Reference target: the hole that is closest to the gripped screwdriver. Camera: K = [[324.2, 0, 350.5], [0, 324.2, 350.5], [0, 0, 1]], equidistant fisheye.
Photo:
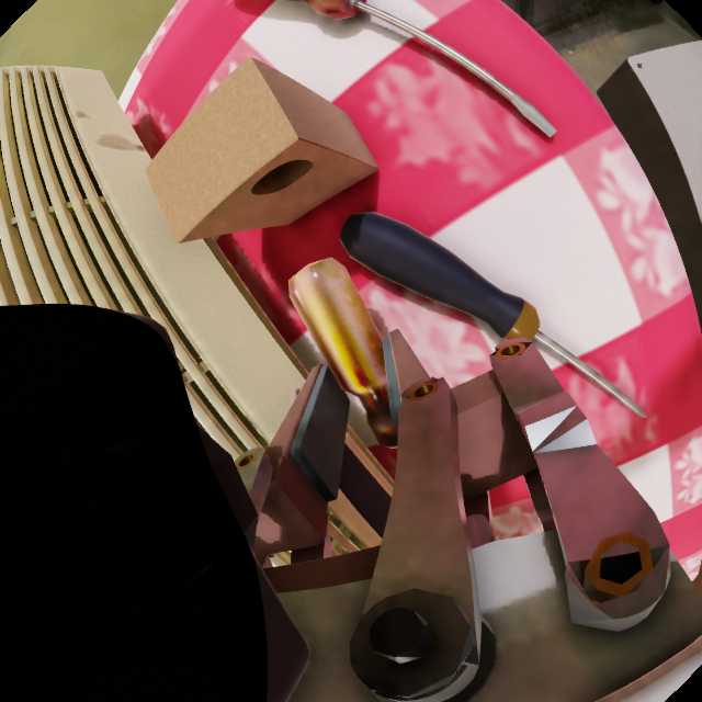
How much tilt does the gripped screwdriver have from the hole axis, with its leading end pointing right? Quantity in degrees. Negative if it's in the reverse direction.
-1

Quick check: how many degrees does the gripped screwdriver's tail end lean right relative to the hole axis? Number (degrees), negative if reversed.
+1

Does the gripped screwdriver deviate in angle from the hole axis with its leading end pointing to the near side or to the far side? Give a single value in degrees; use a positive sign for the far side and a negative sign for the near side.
+1

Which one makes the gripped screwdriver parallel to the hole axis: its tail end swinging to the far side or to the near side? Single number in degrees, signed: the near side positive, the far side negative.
-1

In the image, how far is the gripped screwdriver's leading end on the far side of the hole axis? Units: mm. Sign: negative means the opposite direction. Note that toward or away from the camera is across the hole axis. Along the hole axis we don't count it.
+7.8

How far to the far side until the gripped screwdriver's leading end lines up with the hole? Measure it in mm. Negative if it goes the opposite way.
-7.8

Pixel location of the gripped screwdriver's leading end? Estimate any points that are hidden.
[307, 264]

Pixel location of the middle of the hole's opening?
[282, 177]

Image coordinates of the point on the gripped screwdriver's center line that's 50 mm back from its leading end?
[367, 375]

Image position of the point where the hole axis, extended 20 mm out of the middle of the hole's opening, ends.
[306, 222]

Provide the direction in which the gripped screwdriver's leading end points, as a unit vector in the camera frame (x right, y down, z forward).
[-0.47, -0.86, -0.20]

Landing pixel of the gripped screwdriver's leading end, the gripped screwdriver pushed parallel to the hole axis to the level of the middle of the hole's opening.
[270, 191]

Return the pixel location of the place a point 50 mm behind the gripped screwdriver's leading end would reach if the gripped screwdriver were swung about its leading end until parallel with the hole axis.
[365, 375]
